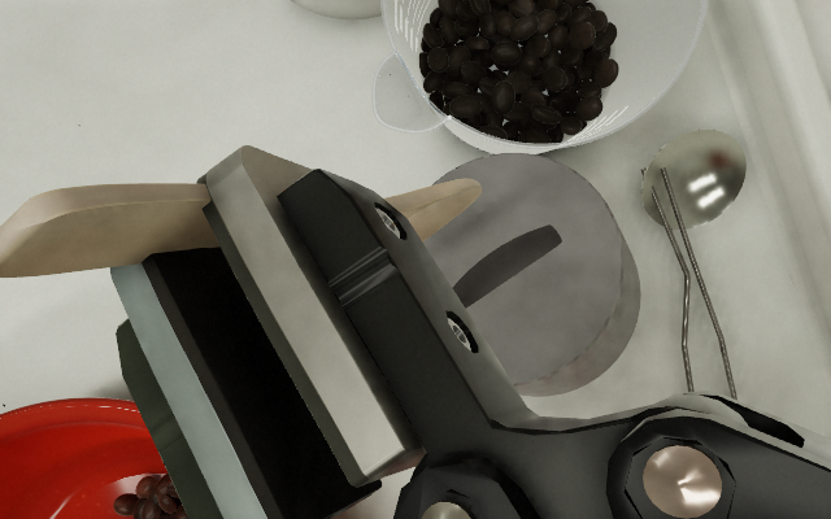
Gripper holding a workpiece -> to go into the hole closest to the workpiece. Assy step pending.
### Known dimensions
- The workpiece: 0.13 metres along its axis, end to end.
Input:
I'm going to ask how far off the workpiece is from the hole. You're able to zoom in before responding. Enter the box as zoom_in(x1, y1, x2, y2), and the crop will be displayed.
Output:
zoom_in(340, 90, 610, 360)
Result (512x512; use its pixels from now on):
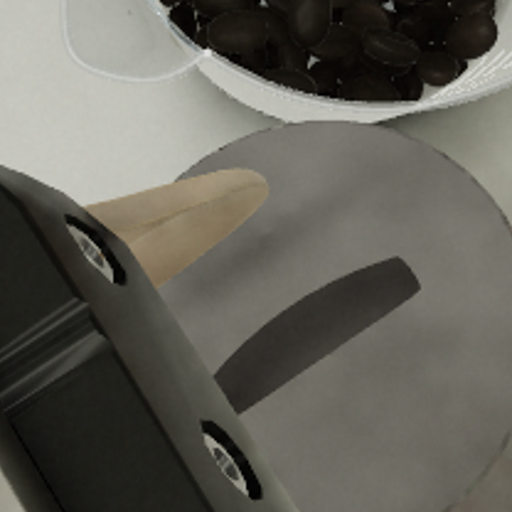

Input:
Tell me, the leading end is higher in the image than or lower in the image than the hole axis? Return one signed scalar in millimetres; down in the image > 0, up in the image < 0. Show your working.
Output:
Leading end at [194, 250], hole at [303, 334]
Gap along the axis ≈ 27.5 mm
Pushed straight in, it lands at [257, 300]
Its miss has a component of 37.4 px up in the image
Scale that way ≈ 6.8 px/mm
Offset = 37.4 / 6.8 = 5.5 mm
=> -5.5

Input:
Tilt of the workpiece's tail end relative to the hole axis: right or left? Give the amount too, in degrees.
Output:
right, 3 degrees

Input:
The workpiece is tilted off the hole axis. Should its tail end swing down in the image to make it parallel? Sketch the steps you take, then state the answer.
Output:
Leading end at [194, 250]
20 mm back along its center line: [147, 251]
If it were straight, that would be at [136, 203]
The difference has a component of 46.3 px down in the image
At about 8.38 px/mm, that's 46.3 / 8.38 = 5.5 mm
Its tail end leans asin(5.5 / 20) = 16° that way, so its leading end points up in the image
=> no

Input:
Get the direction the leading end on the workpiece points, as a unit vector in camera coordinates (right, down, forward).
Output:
[0.30, -0.05, 0.95]

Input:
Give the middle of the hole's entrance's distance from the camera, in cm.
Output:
20.6 cm

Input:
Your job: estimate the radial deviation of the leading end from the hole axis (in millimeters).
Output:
8.6 mm
